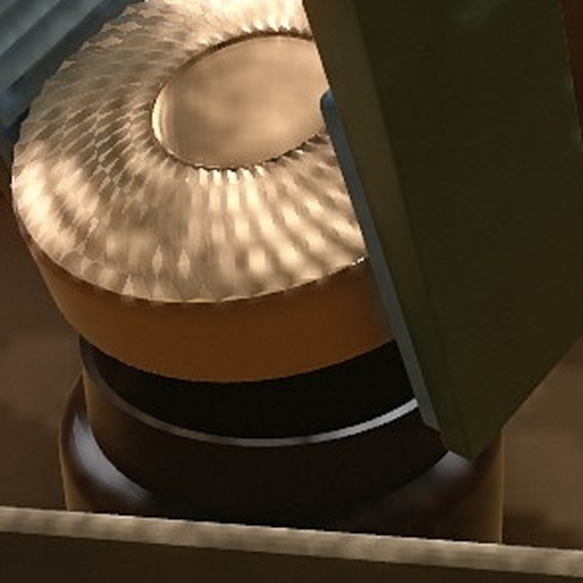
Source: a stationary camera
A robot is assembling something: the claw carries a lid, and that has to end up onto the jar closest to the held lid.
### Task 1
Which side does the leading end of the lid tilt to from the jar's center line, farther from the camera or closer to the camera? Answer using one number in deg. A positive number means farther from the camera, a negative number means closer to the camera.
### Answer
+12
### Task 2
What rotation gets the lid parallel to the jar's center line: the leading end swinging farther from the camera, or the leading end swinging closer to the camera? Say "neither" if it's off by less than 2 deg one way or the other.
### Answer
closer
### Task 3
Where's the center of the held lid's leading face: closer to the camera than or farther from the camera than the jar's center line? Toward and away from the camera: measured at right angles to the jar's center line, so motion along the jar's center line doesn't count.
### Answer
closer
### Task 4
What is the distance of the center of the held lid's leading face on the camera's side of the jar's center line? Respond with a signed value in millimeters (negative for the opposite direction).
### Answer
+7.1
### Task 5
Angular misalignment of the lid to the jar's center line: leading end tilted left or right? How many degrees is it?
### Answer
right, 12 deg
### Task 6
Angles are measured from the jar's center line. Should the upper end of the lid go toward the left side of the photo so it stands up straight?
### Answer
No
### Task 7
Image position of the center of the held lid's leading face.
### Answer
(282, 192)
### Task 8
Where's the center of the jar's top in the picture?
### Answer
(275, 325)
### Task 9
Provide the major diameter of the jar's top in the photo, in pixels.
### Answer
395 px
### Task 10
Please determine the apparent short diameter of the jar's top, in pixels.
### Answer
223 px
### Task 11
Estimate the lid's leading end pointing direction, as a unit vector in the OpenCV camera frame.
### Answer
[0.26, 0.65, 0.72]
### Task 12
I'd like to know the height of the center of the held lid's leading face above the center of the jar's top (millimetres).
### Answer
22.4 mm
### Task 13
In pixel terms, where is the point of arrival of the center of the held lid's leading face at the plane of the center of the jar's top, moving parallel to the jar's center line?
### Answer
(290, 359)
